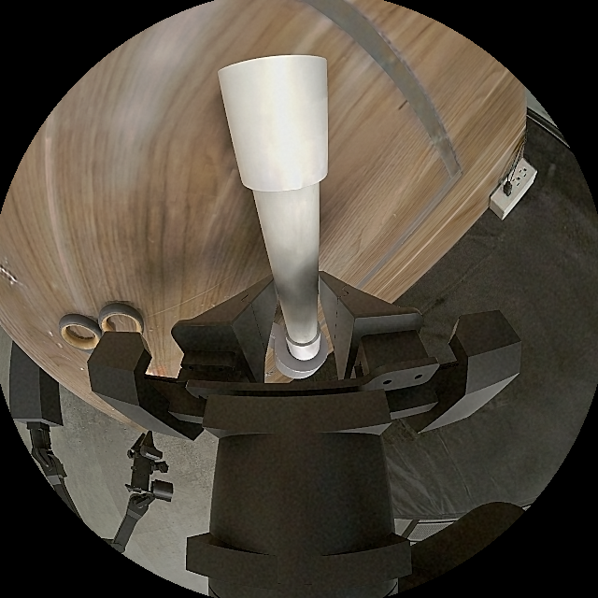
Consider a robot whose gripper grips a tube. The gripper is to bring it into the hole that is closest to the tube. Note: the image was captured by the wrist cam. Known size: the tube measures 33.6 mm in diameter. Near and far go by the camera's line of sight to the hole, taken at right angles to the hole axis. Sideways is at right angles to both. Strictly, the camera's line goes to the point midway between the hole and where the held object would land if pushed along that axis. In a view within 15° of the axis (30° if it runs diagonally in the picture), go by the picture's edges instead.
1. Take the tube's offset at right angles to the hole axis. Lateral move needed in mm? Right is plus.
-2.6 mm
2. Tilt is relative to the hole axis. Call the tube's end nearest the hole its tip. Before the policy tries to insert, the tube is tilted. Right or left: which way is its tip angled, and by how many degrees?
Right, 11 degrees
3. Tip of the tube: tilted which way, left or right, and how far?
11° to the right
